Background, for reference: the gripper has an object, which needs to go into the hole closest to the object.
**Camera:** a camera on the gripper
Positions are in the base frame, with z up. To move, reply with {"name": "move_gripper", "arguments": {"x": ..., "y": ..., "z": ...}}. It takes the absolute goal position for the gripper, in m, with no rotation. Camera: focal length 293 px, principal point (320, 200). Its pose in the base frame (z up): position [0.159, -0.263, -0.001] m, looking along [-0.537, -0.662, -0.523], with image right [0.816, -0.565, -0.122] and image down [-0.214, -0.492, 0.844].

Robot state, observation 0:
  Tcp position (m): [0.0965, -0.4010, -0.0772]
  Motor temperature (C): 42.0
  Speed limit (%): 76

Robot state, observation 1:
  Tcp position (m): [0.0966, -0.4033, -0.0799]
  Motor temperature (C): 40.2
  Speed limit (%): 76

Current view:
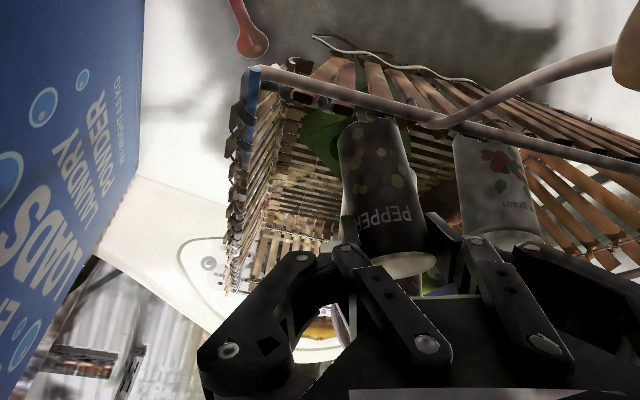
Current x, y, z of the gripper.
[0.0966, -0.4033, -0.0799]
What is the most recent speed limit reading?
76%
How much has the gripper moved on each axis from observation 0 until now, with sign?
[0.0001, -0.0023, -0.0027]
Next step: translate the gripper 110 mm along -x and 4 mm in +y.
{"name": "move_gripper", "arguments": {"x": -0.0134, "y": -0.3993, "z": -0.0799}}
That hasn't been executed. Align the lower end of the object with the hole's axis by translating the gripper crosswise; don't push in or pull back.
{"name": "move_gripper", "arguments": {"x": 0.0798, "y": -0.4187, "z": -0.0799}}
